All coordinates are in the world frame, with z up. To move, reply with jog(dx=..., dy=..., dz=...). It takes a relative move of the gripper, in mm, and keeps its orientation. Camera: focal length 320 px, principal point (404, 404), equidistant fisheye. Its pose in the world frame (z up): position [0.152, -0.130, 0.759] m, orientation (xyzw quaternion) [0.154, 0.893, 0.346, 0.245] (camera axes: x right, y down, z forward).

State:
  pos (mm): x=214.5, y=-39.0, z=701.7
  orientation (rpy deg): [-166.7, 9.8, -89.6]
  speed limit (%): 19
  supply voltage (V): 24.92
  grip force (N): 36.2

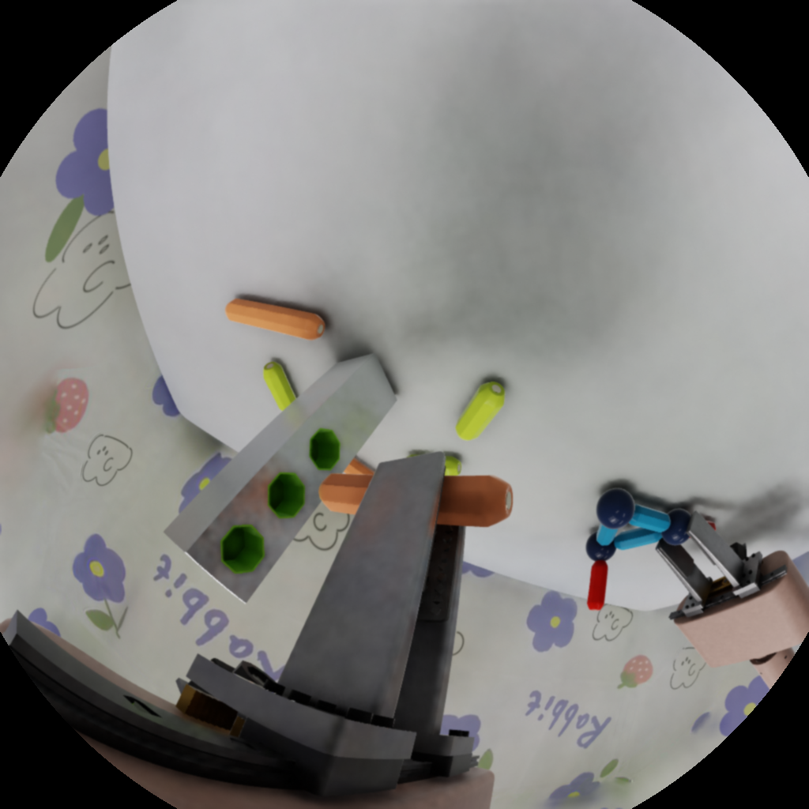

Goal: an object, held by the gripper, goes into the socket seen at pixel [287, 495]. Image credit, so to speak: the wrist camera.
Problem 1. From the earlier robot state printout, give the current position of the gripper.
x=214.5, y=-39.0, z=701.7

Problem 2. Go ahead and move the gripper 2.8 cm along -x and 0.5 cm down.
jog(dx=-28.0, dy=0.0, dz=-5.0)
